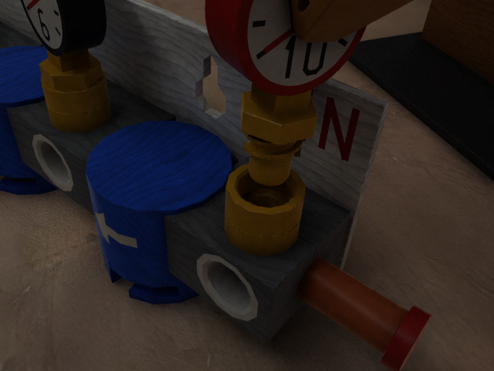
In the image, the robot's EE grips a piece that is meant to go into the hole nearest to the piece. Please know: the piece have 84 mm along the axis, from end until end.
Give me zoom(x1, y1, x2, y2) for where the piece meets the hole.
zoom(130, 30, 380, 280)
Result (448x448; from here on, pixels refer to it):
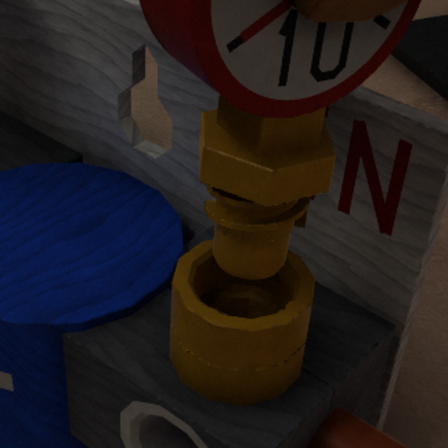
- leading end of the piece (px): (248, 260)
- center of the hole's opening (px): (244, 279)
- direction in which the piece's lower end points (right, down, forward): [-0.10, 0.80, 0.59]
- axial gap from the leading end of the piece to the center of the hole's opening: 4.7 mm
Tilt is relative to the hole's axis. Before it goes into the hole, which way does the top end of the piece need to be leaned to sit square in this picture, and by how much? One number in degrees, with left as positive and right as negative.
2.1°
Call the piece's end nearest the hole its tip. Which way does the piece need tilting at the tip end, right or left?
Right
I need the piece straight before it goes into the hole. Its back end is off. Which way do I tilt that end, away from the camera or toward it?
Toward the camera.
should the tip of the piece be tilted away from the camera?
yes
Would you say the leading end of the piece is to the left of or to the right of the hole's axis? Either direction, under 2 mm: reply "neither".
neither
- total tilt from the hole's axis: 5.2 degrees
